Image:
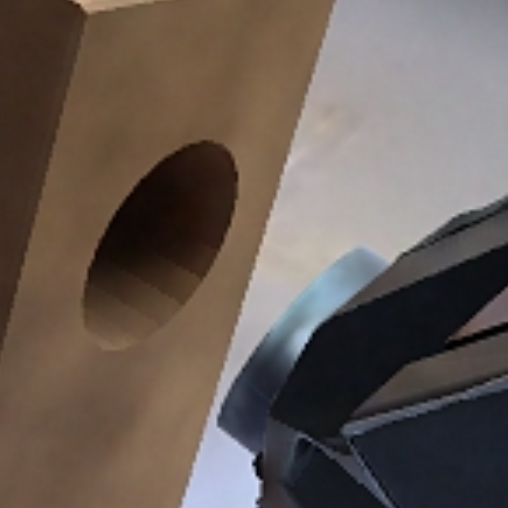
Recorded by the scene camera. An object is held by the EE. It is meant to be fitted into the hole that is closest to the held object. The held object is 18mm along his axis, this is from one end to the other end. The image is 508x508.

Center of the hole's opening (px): (162, 246)
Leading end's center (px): (293, 336)
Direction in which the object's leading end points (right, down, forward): [-0.77, -0.60, 0.23]
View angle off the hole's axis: 62°
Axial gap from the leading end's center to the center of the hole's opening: 12 mm
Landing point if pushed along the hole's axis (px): (168, 263)

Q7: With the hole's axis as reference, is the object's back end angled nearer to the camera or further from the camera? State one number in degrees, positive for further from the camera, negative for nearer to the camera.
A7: 13

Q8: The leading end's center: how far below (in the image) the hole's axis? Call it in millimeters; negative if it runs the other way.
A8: 1

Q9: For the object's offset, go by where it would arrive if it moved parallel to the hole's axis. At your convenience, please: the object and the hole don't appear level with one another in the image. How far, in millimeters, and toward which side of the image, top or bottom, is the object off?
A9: Toward the bottom, 1 mm

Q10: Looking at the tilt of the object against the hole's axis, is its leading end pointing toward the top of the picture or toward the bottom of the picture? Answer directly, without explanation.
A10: Up

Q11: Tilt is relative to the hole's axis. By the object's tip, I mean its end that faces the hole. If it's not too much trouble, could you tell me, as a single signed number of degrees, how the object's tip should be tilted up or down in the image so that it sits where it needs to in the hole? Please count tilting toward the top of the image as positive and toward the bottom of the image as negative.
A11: -8°

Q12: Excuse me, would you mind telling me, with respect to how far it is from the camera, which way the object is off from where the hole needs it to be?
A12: Too far from the camera
